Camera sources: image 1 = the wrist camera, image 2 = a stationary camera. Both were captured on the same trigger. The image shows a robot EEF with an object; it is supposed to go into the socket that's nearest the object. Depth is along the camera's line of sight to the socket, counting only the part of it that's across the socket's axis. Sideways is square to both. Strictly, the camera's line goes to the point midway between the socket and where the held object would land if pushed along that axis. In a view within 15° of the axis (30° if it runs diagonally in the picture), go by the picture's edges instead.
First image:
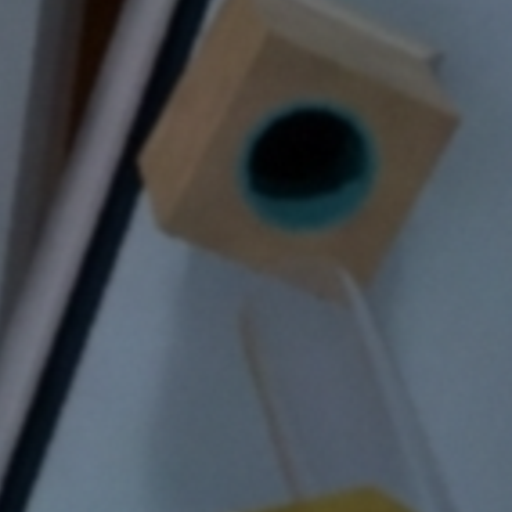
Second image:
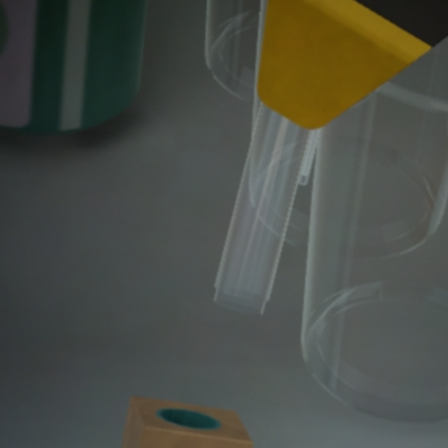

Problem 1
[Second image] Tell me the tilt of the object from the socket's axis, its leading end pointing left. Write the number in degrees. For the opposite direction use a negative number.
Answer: +3
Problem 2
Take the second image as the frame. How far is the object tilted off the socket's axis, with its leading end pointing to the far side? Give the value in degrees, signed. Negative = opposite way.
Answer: -3
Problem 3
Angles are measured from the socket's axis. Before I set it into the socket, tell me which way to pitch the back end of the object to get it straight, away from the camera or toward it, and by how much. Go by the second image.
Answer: Toward the camera by 3°
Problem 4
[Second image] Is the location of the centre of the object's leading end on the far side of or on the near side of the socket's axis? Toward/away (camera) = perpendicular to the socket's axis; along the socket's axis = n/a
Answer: Near side
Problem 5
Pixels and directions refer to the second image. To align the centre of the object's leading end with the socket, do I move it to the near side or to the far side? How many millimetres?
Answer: 2 mm to the far side
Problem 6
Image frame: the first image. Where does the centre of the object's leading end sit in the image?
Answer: [299, 307]
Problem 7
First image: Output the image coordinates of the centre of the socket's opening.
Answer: [308, 166]
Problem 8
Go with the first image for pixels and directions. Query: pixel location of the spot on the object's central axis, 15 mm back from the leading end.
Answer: [331, 394]
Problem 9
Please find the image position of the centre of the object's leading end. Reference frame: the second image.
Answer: [238, 307]
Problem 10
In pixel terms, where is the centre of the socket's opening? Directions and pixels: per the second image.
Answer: [188, 418]
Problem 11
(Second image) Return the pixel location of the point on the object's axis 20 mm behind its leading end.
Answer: [261, 216]
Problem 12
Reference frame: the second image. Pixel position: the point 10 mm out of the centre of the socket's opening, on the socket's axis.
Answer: [197, 374]
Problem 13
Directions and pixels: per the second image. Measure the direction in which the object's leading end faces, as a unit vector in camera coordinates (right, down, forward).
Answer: [-0.24, 0.96, 0.12]
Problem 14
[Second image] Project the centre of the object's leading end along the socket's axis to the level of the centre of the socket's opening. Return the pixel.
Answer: [213, 426]
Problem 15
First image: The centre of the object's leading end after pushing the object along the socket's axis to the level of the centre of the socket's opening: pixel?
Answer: [255, 195]
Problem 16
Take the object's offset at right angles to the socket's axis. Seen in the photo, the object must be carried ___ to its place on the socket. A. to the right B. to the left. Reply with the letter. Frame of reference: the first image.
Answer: A
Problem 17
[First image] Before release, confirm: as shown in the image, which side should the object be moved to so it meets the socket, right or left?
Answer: Right
